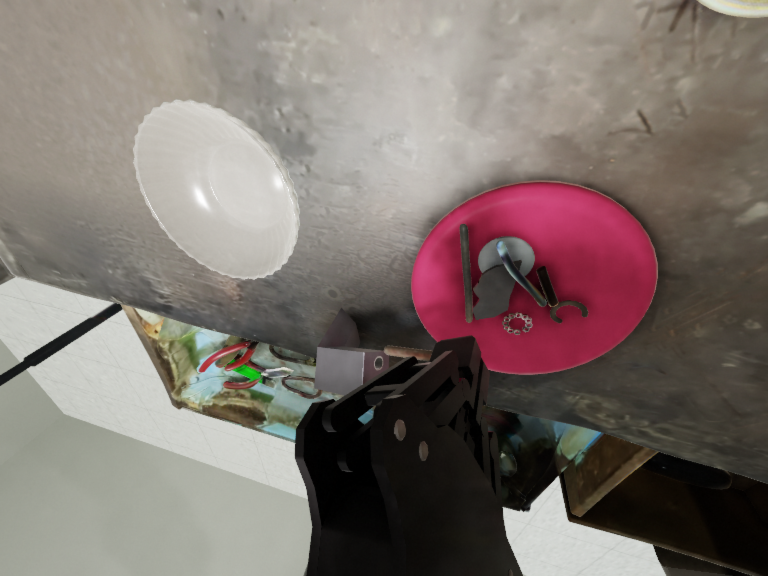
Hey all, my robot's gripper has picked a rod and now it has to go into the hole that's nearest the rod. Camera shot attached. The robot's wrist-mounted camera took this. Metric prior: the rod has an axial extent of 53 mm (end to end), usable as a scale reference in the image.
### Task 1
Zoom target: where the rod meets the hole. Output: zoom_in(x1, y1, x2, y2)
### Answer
zoom_in(340, 280, 450, 390)
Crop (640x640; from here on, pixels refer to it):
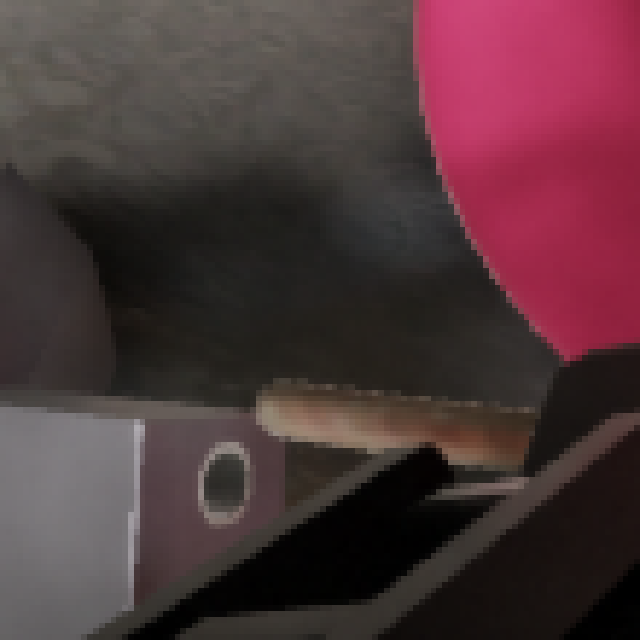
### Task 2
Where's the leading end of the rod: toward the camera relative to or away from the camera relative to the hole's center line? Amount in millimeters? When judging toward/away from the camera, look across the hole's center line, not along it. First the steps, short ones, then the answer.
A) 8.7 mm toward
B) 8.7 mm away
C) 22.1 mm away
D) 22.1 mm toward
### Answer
Leading end at x=263, y=406, hole at x=225, y=484
Gap along the axis ≈ 10.0 mm
Pushed straight in, it lands at x=179, y=397
Its miss has a component of 56.5 px toward the camera
Scale that way ≈ 6.49 px/mm
Offset = 56.5 / 6.49 = 8.7 mm
Answer: A
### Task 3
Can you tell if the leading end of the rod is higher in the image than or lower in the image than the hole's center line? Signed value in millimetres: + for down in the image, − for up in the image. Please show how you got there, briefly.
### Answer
Leading end at x=263, y=406, hole at x=225, y=484
Gap along the axis ≈ 10.0 mm
Pushed straight in, it lands at x=179, y=397
Its miss has a component of 80.5 px up in the image
Scale that way ≈ 10.63 px/mm
Offset = 80.5 / 10.63 = 7.6 mm
Answer: -7.6
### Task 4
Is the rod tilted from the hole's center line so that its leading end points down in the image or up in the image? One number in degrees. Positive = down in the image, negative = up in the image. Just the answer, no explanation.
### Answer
-1
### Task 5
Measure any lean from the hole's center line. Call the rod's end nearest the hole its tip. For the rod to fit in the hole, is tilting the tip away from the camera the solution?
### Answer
No
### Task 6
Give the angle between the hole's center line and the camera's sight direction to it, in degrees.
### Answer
52 degrees
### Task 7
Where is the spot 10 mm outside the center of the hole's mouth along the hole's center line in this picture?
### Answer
x=308, y=495
